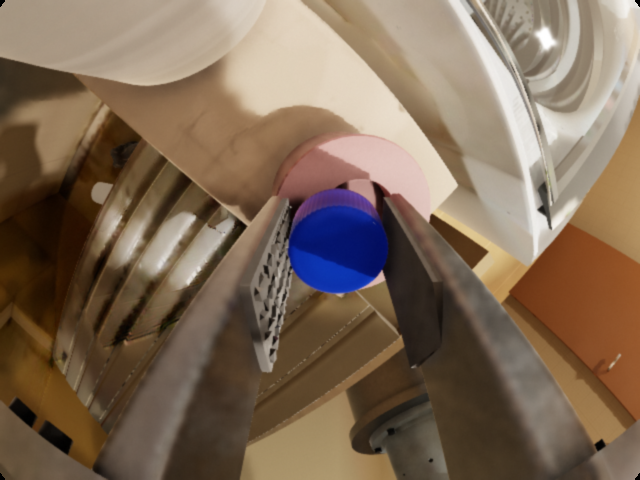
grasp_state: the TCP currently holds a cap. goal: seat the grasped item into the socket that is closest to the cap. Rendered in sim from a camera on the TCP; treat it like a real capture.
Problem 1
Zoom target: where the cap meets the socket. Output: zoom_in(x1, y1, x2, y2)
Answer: zoom_in(230, 100, 450, 320)
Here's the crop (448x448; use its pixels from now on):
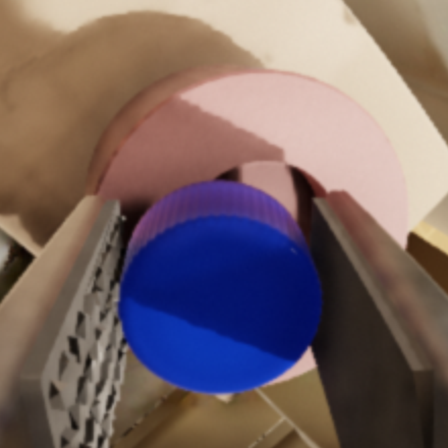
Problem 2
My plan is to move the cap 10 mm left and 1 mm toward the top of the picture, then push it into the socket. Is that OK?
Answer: No. That move goes the wrong way. Swing the cap's tail end 11° right and 4° toward the top of the picture, pivoting on its leading end. Shift the cap 10 mm right and 1 mm toward the top of the picture. Then slide it straight in.
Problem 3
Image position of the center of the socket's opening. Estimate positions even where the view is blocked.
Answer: (261, 245)
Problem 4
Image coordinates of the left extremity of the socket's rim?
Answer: (176, 250)
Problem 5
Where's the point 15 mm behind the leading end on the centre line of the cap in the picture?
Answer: (220, 311)
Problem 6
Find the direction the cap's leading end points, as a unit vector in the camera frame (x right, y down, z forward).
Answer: [0.03, -0.47, 0.88]
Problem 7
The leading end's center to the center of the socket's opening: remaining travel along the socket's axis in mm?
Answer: 6 mm
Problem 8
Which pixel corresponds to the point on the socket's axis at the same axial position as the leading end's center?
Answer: (272, 257)
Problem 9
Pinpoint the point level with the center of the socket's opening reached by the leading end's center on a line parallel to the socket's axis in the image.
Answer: (209, 253)
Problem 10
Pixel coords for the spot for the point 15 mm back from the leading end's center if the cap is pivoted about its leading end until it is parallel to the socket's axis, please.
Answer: (240, 304)
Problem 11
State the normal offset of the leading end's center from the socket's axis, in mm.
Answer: 10 mm
